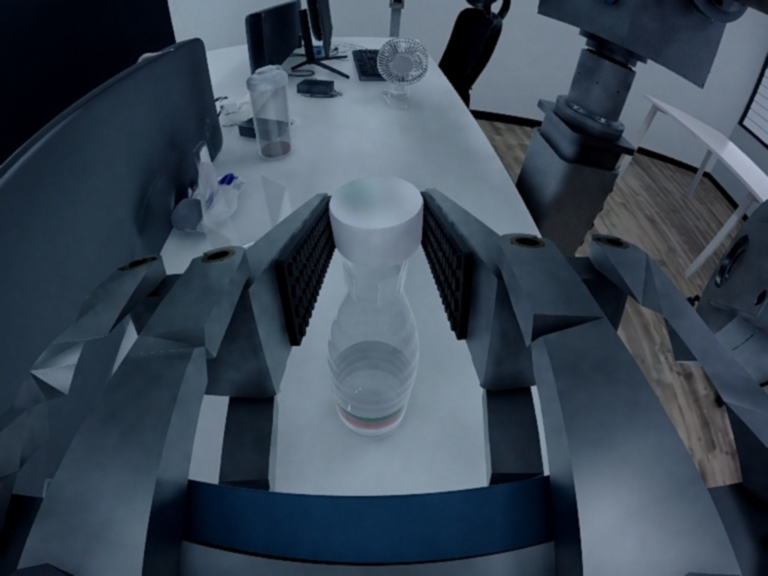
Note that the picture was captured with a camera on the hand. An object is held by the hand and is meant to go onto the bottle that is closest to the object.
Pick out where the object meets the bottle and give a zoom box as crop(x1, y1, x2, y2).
crop(300, 160, 480, 340)
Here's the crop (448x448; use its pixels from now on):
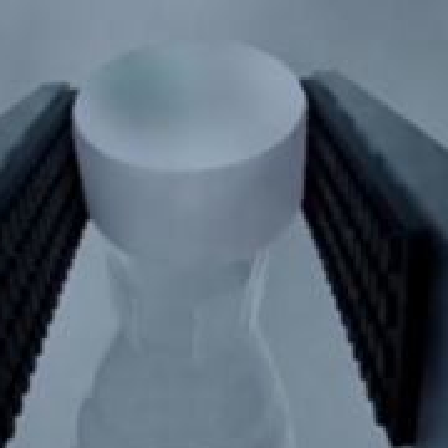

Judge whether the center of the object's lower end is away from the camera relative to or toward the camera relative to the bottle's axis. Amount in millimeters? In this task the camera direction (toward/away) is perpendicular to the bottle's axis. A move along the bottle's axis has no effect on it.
toward, 4 mm

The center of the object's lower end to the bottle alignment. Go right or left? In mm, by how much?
left, 1 mm

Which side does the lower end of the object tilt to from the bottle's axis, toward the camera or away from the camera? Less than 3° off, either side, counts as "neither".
neither

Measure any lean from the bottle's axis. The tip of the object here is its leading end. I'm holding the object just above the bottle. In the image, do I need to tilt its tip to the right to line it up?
No

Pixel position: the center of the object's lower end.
(194, 195)

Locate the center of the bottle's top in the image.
(187, 248)

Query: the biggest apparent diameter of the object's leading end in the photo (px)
213 px

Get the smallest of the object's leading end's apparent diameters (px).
140 px

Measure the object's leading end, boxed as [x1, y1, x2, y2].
[89, 131, 301, 273]

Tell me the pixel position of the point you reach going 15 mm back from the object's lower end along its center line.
(189, 117)

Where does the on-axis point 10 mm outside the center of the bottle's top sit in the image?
(189, 206)

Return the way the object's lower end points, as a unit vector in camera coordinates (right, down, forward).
[0.03, 0.64, 0.76]

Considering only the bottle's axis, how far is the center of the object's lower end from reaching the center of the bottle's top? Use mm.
16 mm

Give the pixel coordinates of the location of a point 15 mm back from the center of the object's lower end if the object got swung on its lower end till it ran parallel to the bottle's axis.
(198, 119)

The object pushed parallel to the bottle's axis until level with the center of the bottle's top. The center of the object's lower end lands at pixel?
(190, 265)
